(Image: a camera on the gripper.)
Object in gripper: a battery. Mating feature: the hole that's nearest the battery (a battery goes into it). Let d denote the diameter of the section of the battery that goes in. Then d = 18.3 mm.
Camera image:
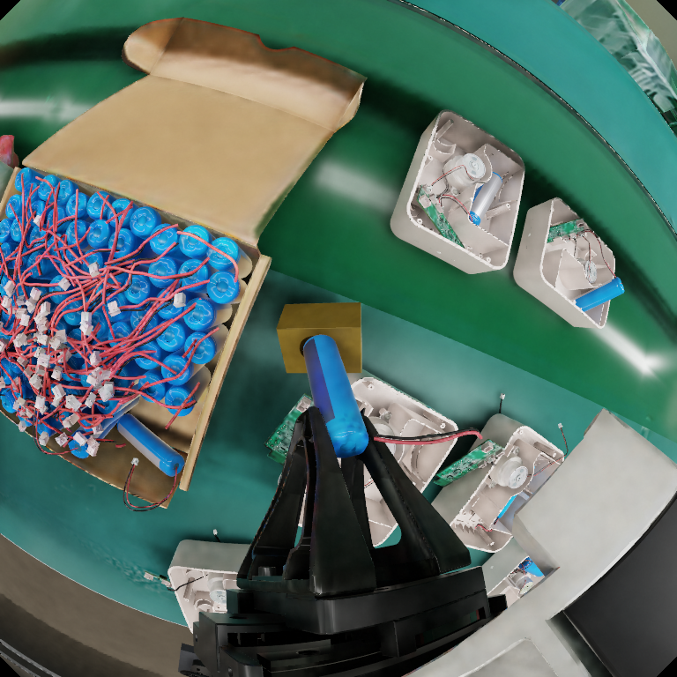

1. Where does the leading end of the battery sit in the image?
(319, 347)
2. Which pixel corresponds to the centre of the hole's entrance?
(316, 349)
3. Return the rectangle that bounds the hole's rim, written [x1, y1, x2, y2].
[299, 336, 333, 362]
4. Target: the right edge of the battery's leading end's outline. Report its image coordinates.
(336, 348)
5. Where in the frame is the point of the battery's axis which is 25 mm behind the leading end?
(328, 378)
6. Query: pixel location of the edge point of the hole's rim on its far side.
(314, 361)
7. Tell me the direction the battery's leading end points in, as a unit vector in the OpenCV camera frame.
[-0.21, -0.57, 0.79]
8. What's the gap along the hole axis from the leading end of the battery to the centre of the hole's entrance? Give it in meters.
0.0029 m
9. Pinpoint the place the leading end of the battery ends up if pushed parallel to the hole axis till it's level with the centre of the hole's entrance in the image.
(320, 344)
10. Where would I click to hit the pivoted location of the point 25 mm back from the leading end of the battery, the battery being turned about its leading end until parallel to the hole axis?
(314, 381)
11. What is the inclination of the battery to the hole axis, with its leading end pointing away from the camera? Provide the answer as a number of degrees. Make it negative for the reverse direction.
6
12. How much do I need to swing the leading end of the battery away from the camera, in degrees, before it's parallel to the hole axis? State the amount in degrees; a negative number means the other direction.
-6
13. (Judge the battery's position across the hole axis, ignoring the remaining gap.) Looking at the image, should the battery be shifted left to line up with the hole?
Yes
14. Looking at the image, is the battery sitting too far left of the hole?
No
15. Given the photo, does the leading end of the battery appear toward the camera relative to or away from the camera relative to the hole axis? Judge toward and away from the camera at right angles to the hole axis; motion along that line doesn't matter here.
Toward
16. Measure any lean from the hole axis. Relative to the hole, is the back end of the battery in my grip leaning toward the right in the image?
Yes
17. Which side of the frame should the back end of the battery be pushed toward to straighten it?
Left
